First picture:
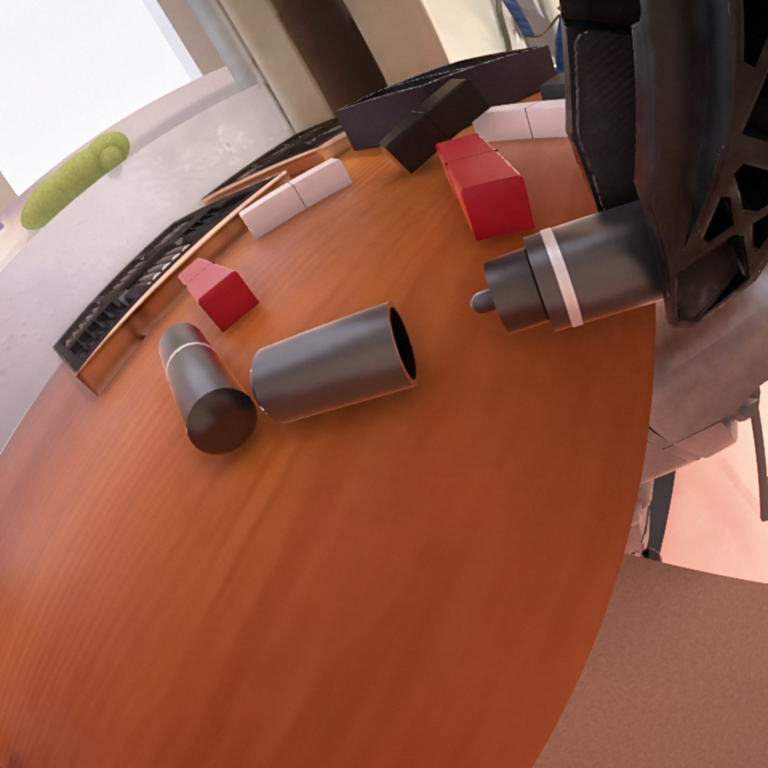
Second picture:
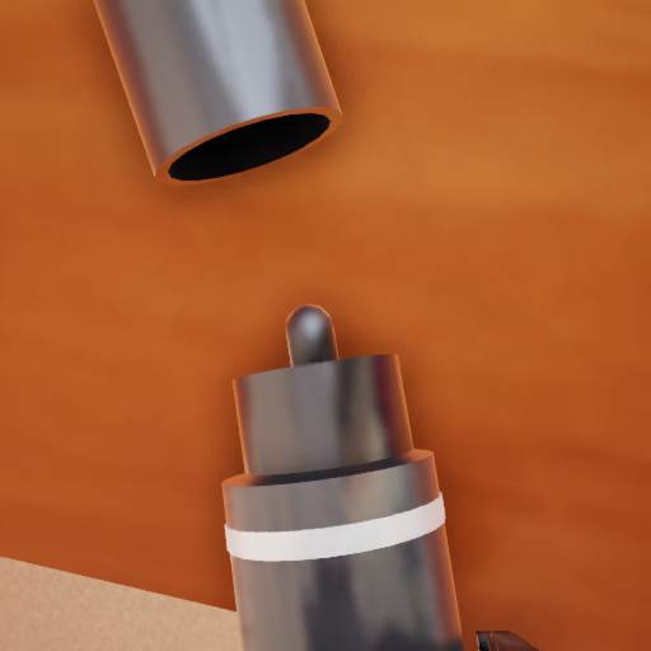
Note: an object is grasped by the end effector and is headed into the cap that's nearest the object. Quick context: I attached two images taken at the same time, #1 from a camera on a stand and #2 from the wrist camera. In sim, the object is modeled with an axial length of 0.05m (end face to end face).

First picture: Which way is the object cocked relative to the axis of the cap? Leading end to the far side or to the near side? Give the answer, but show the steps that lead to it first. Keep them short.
If it were straight, the object would be seen about 90° from end-on
It's seen about 76° from end-on
Its back end leans 90 - 76 = 14° to the near side, so its leading end points to the far side
Answer: Far side
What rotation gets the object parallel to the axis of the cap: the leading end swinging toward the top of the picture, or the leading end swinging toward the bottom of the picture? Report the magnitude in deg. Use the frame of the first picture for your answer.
1° up
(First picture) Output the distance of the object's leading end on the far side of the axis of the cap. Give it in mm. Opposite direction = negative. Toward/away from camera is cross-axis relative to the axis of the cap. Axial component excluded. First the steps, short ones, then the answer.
The first picture: leading end at (471, 307), cap at (403, 343)
The second picture: leading end at (305, 304), cap at (250, 149)
Let g be the gap along the axis, d the offset away from the first picture's camera, and s the offset downward in the first picture
s ≈ -3.3 mm
In the first picture it looks 17.0 mm out along the axis: 0.98 g + 0.19 d = 17.0
In the second picture it looks 0.2 mm across the axis (right is positive): 0.83 d - 0.56 s = 0.2
Solving: g = 17.7 mm, d = -2.0 mm
Answer: -2.0
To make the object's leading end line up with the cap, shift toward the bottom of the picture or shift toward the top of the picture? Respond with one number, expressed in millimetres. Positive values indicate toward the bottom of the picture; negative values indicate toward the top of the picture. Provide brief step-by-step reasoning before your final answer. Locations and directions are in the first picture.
Leading end at (471, 307), cap at (403, 343)
Gap along the axis ≈ 17.8 mm
Pushed straight in, it lands at (397, 330)
Its miss has a component of 14.1 px toward the top of the picture
Scale that way ≈ 4.28 px/mm
Offset = 14.1 / 4.28 = 3.3 mm
Answer: 3.3
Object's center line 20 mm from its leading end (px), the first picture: (556, 279)
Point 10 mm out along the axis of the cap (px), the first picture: (443, 330)
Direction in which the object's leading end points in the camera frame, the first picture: [-0.83, 0.24, 0.50]
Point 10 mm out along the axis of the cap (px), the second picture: (280, 237)
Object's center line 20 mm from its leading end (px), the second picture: (333, 503)
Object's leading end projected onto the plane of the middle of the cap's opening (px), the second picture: (249, 139)
